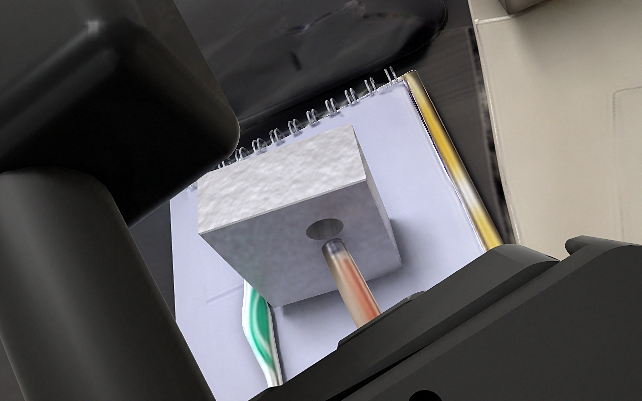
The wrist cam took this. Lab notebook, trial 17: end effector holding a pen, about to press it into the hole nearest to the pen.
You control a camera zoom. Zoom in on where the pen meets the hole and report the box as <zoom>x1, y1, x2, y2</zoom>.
<zoom>270, 200, 400, 330</zoom>
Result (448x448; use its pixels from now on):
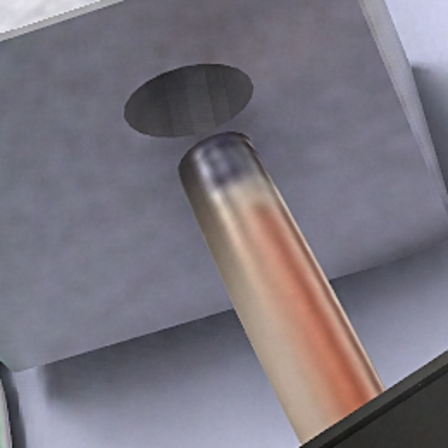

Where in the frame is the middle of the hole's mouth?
(188,101)

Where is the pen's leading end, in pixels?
(214,159)

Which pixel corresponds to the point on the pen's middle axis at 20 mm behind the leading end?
(282,292)

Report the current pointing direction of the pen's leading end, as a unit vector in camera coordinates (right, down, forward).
[-0.34, -0.64, 0.69]

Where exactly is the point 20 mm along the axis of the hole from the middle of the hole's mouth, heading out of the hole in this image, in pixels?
(219,258)

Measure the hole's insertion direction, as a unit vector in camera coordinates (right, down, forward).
[-0.15, -0.78, 0.60]

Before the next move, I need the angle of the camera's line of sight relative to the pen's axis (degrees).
51.9

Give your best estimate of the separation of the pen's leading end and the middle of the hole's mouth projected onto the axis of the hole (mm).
3.1

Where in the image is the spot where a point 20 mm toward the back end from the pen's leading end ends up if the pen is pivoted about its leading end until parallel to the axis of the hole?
(245,316)

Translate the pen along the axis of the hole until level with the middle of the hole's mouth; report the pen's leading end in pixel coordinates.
(210,136)

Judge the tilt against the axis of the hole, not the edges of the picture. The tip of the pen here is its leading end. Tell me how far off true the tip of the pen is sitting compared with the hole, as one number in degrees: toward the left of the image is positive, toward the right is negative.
12.3°

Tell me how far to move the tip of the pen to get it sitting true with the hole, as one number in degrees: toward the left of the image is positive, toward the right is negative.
-12.3°

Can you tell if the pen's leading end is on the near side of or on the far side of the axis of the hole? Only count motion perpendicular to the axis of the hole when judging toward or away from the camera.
far side

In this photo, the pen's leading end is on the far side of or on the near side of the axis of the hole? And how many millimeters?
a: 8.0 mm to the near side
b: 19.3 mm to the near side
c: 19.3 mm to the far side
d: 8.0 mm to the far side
d

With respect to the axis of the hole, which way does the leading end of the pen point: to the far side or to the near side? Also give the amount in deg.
7.5 deg to the far side

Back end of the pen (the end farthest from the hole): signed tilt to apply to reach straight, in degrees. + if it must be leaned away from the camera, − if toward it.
7.5°
